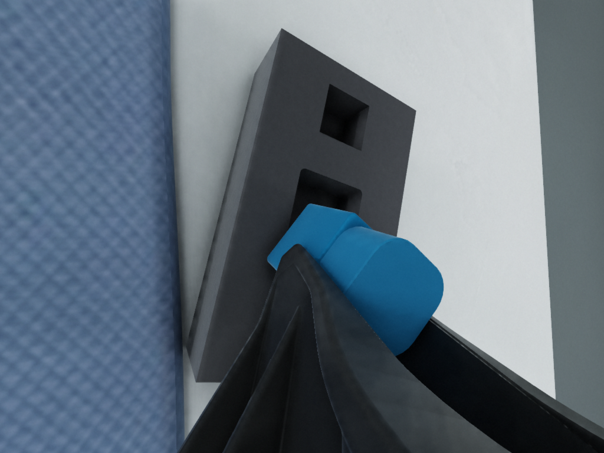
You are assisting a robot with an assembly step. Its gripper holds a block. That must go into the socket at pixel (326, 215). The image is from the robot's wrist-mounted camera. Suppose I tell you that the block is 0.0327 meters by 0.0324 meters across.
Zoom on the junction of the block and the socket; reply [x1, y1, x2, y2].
[200, 110, 490, 400]
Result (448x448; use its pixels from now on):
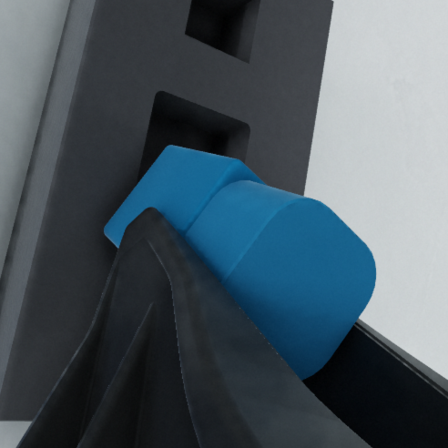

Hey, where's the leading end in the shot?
[175, 218]

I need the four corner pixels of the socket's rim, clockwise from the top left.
[156, 88], [251, 125], [232, 232], [131, 207]

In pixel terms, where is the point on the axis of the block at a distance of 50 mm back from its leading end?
[275, 276]

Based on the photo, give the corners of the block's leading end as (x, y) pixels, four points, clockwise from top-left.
[169, 141], [243, 206], [181, 290], [100, 231]

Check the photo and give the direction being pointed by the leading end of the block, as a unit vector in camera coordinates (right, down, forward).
[-0.34, -0.14, 0.93]

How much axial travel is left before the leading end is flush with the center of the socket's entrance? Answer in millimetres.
6 mm

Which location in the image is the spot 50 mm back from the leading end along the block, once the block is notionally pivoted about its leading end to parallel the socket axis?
[301, 228]

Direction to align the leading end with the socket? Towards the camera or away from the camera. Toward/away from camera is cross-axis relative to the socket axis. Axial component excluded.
away

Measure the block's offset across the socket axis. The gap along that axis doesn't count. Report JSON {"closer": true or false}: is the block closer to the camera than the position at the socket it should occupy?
{"closer": true}

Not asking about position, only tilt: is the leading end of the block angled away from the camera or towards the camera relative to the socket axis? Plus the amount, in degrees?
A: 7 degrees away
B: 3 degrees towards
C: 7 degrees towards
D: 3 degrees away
A

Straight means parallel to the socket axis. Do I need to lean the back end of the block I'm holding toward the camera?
No.

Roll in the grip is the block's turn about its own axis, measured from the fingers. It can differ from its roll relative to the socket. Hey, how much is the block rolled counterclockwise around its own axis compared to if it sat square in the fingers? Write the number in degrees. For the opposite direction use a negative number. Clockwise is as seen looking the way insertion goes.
-15

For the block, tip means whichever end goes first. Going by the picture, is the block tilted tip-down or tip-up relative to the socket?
tip-up

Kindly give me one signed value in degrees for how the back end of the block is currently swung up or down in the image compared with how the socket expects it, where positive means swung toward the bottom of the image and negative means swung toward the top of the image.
+10°

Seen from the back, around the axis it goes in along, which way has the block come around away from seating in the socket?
Clockwise

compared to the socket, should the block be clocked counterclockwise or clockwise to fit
counterclockwise
